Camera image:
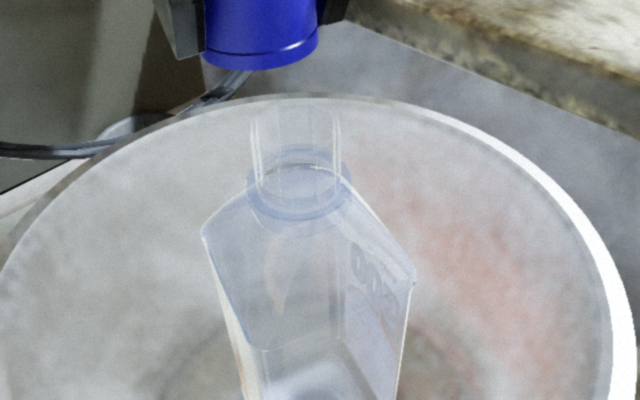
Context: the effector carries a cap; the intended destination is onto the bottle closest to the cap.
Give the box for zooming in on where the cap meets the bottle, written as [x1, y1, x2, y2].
[190, 0, 430, 240]
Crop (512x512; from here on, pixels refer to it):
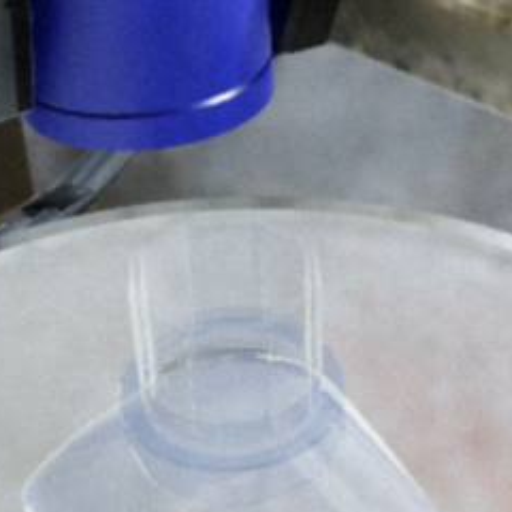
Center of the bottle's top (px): (224, 270)
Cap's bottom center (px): (148, 93)
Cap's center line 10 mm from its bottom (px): (138, 14)
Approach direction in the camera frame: [0.03, 0.73, 0.68]
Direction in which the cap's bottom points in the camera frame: [0.06, 0.76, 0.64]
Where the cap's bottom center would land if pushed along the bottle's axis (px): (163, 218)
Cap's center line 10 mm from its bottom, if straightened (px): (140, 15)
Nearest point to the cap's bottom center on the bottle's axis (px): (215, 141)
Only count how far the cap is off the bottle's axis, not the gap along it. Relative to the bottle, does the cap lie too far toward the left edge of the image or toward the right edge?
It lies too far toward the left edge.
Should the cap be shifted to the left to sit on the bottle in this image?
No
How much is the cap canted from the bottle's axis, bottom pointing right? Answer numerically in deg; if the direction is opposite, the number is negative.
1
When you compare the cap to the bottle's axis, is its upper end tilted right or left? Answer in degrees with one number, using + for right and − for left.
-1
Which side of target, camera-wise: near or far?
Far.
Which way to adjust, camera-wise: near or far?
Near.
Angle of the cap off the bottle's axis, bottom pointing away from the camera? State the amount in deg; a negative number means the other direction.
-3
